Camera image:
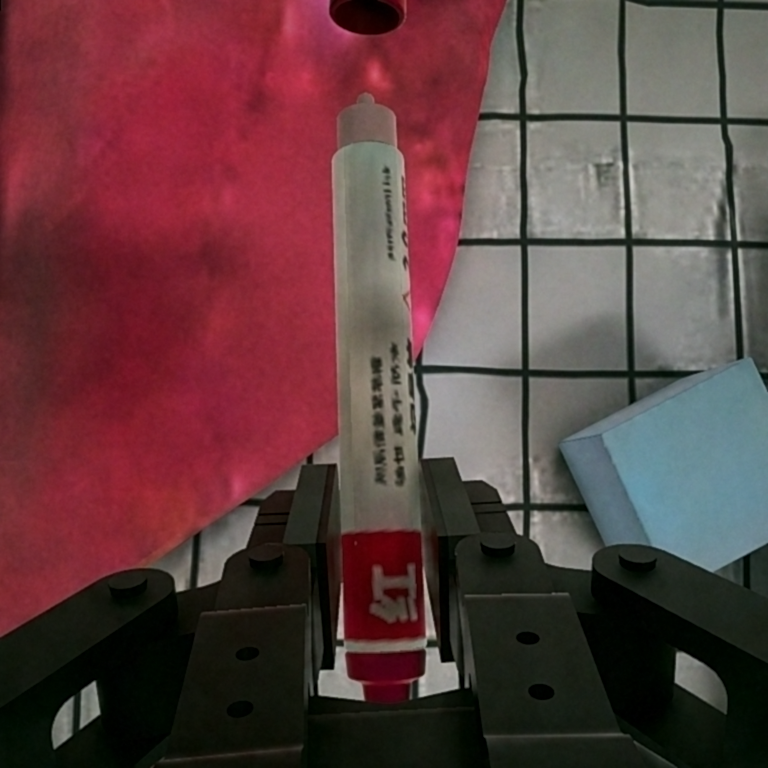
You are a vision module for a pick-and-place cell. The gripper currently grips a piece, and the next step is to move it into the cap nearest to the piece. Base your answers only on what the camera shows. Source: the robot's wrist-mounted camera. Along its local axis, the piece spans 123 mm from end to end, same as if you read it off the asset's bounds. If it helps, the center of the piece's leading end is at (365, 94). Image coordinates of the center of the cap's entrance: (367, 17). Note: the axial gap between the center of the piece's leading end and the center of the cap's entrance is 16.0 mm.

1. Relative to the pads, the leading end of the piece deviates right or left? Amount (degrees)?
1° right
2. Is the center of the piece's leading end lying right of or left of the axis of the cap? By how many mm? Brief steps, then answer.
Leading end at (365, 94), cap at (367, 17)
Gap along the axis ≈ 16.0 mm
Pushed straight in, it lands at (369, 22)
Its miss has a component of 2.6 px right
Scale that way ≈ 4.67 px/mm
Offset = 2.6 / 4.67 = 0.6 mm
So: 0.6 mm right
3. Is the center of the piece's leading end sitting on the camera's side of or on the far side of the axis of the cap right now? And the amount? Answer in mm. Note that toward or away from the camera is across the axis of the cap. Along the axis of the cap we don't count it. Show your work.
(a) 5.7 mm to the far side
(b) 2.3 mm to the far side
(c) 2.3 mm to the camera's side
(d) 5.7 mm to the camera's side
Leading end at (365, 94), cap at (367, 17)
Gap along the axis ≈ 16.0 mm
Pushed straight in, it lands at (369, 22)
Its miss has a component of 5.7 px away from the camera
Scale that way ≈ 2.49 px/mm
Offset = 5.7 / 2.49 = 2.3 mm
So: b
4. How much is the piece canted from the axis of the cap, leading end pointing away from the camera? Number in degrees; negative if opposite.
+8
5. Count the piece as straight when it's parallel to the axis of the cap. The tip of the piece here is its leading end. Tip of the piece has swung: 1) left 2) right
1
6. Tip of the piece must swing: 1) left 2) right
2
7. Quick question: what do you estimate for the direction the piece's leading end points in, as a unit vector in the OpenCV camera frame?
[-0.04, -0.97, 0.23]
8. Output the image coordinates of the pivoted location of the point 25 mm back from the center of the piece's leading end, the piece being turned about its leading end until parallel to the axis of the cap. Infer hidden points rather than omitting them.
(359, 208)
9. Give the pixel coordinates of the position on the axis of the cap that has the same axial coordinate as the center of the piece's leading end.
(363, 89)
